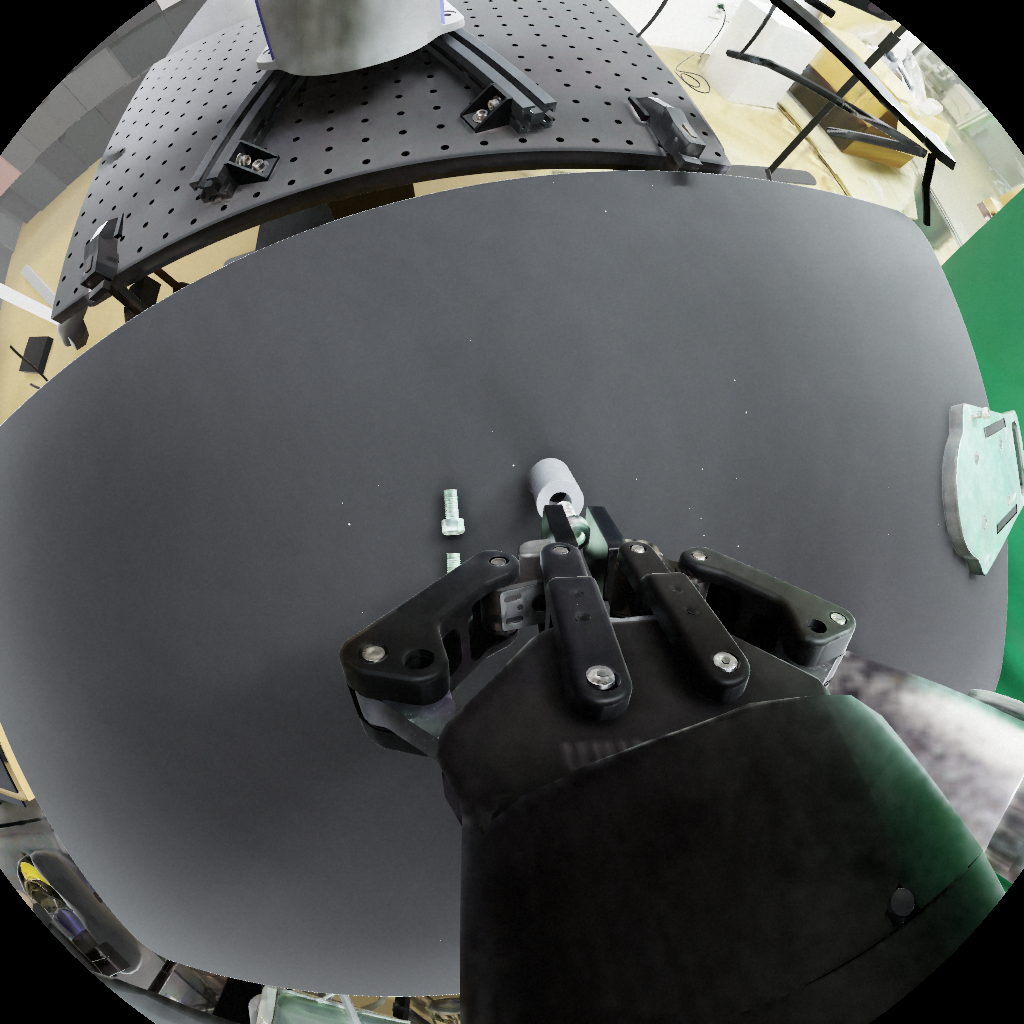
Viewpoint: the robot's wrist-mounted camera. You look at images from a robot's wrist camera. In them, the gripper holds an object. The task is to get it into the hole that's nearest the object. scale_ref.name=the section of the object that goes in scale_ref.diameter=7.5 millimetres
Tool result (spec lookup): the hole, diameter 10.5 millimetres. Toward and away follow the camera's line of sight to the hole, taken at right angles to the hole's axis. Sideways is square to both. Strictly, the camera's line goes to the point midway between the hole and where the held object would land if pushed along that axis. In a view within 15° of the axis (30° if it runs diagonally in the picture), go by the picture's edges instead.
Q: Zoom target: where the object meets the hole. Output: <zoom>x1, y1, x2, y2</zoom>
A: <zoom>510, 460, 610, 560</zoom>
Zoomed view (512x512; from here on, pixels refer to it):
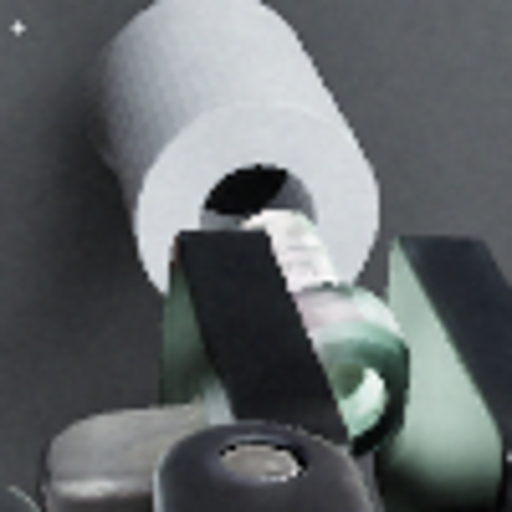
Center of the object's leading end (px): (274, 250)
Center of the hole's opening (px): (257, 220)
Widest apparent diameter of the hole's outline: 119 px
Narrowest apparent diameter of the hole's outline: 109 px
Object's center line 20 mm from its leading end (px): (330, 373)
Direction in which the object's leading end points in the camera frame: [-0.11, -0.47, 0.88]
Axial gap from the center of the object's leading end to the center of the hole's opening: 12.9 mm
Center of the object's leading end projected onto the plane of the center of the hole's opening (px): (251, 195)
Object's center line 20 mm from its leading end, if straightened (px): (316, 352)
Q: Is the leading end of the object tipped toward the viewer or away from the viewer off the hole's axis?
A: Toward
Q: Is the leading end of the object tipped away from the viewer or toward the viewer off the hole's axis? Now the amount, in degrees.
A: Toward, 6 degrees
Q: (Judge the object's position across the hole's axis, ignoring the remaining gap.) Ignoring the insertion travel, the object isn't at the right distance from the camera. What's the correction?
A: Move it farther from the camera.
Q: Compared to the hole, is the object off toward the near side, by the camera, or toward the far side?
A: Toward the near side, 2.5 mm.
